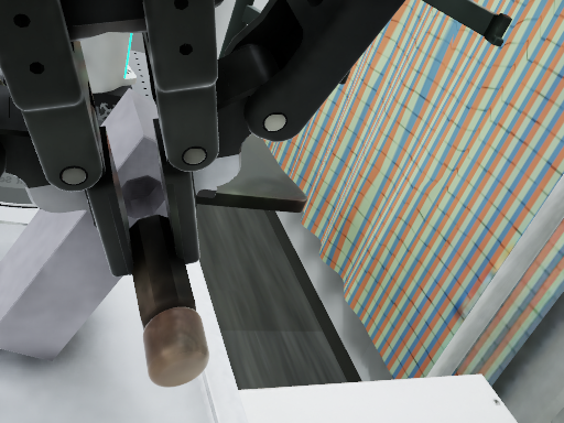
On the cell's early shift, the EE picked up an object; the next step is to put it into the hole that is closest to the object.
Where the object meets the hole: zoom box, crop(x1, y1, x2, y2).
crop(0, 80, 330, 410)
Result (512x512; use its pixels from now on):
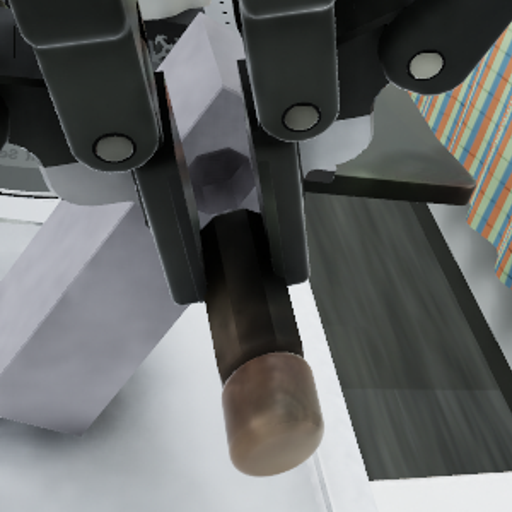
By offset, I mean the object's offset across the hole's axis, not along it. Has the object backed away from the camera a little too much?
No
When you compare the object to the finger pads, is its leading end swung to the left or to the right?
left
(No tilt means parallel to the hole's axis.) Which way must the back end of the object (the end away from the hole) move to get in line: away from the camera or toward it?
Toward it
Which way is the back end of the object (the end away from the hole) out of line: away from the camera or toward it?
Away from the camera
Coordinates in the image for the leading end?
(232, 231)
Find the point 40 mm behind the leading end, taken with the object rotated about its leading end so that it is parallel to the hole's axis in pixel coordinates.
(274, 388)
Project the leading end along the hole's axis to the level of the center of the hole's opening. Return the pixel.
(216, 173)
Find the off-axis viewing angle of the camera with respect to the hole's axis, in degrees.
36°
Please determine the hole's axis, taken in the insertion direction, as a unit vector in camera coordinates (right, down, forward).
[-0.33, -0.59, 0.74]
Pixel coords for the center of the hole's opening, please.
(218, 181)
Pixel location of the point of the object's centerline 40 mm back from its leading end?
(276, 414)
